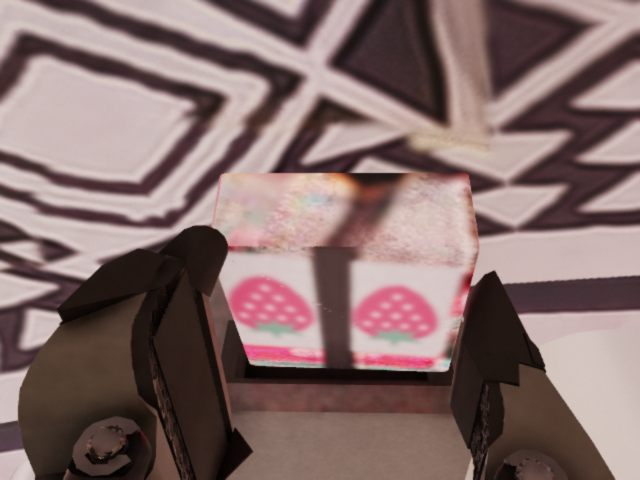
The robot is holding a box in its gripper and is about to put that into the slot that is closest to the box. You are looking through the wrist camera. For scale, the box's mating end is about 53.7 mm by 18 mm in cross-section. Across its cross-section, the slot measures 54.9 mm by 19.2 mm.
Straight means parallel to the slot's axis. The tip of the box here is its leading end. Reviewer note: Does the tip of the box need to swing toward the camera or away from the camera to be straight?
The tip needs to swing 15° toward the camera.
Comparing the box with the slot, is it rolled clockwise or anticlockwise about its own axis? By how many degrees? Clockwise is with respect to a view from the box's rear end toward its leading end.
0 deg
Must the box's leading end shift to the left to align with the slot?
Yes
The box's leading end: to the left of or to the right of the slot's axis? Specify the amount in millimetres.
3.6 mm right
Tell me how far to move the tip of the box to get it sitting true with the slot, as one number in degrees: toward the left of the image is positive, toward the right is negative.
-2°
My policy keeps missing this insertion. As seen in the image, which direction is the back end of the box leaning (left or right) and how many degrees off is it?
Right, 2 degrees
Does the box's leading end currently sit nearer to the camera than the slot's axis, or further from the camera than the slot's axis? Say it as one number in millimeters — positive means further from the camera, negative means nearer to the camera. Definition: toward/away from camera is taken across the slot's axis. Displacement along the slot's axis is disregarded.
-0.2
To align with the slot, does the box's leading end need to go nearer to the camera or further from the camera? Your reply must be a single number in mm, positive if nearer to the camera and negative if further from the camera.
-0.2
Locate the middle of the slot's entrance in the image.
(335, 351)
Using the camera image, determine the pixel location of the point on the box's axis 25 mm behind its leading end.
(354, 294)
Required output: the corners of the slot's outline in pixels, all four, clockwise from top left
(243, 324), (429, 326), (437, 380), (234, 378)
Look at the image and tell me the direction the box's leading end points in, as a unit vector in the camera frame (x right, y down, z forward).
[-0.01, 0.57, 0.82]
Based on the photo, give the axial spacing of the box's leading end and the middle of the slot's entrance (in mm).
5.6
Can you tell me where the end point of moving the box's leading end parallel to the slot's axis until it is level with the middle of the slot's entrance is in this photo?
(348, 351)
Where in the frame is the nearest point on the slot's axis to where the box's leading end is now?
(335, 338)
